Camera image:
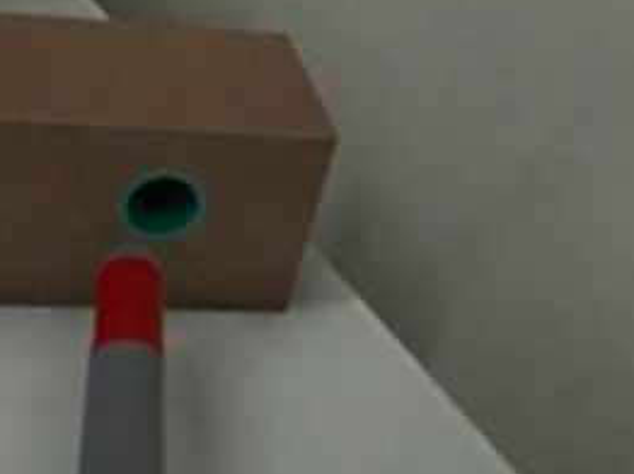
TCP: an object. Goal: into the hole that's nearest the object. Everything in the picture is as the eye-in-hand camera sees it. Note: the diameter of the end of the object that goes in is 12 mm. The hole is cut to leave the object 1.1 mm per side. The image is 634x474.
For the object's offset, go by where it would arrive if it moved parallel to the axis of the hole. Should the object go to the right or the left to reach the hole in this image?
The right

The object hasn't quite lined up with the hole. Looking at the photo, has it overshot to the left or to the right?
It has overshot to the left.

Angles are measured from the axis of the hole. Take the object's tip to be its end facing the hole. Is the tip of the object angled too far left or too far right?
Too far right

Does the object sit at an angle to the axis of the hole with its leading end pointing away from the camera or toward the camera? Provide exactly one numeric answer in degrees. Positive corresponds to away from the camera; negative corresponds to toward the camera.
5

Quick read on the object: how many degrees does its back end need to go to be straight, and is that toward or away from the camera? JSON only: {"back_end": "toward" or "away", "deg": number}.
{"back_end": "away", "deg": 5}

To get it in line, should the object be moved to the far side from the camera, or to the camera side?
To the far side from the camera, 1.2 mm.

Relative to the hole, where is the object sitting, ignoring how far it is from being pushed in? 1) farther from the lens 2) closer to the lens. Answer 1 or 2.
2

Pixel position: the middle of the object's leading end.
[131, 257]

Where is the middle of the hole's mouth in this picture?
[162, 206]

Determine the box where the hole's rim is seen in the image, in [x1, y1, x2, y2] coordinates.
[126, 177, 198, 234]

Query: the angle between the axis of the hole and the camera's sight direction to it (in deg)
40 deg

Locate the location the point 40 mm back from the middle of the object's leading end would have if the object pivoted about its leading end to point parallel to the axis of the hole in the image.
[153, 452]

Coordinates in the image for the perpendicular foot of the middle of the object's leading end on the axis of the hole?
[171, 256]

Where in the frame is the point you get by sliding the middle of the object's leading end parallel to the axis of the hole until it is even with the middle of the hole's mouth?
[125, 206]

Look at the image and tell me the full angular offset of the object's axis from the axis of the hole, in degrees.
7 deg
